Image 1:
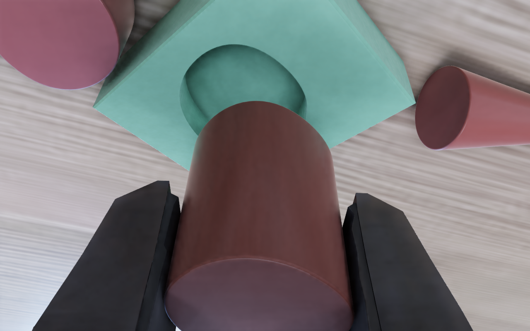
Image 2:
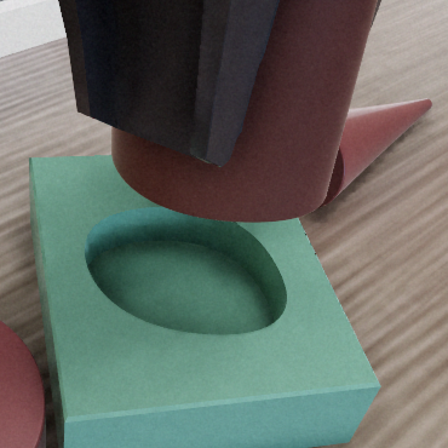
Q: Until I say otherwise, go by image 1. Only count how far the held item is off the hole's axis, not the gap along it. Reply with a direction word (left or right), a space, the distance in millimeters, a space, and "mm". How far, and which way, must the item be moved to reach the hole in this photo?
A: left 6.4 mm

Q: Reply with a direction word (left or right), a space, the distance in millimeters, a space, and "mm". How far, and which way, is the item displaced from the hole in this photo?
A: right 6.4 mm

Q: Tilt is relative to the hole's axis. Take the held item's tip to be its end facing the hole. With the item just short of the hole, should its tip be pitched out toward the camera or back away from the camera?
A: Out toward the camera
